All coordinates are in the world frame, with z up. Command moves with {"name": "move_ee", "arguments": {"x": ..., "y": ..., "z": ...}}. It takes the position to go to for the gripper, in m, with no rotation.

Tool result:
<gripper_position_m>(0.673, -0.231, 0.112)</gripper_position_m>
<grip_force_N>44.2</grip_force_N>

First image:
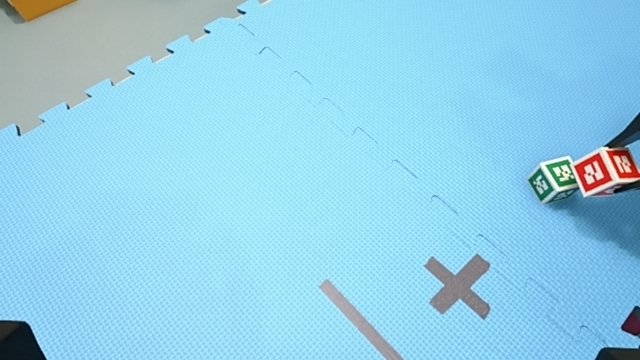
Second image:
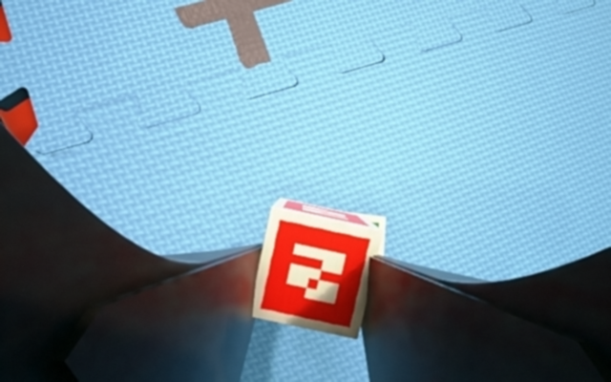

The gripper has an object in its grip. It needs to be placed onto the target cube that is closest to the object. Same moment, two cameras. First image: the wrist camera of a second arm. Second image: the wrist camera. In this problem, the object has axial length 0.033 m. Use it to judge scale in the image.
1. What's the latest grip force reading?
44.2 N

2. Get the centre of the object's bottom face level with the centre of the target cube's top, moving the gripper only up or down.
{"name": "move_ee", "arguments": {"x": 0.673, "y": -0.231, "z": 0.092}}
